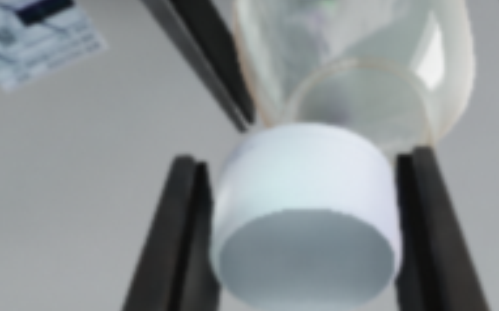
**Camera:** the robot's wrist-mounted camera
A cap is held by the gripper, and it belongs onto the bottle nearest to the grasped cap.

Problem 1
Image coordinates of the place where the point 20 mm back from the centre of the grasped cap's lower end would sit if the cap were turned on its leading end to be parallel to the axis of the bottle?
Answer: (306, 257)

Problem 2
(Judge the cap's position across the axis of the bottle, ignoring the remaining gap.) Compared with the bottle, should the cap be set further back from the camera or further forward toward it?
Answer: Further back

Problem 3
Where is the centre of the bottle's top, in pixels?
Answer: (366, 181)

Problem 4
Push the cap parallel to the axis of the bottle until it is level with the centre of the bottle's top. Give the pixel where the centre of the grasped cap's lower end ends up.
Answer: (305, 164)

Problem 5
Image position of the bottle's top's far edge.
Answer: (367, 235)

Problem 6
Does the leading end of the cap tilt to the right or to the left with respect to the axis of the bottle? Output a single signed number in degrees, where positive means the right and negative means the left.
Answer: 0.5

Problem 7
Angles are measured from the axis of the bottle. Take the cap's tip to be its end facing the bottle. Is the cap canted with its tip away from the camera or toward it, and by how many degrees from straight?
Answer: Tip toward the camera, 6.8°

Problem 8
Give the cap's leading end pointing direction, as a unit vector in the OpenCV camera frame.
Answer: [-0.02, -0.78, 0.63]

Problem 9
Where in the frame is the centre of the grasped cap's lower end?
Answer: (306, 191)

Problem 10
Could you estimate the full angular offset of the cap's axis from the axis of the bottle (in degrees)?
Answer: 6.9°

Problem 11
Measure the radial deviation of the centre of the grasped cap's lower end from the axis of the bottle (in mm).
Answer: 14.5 mm
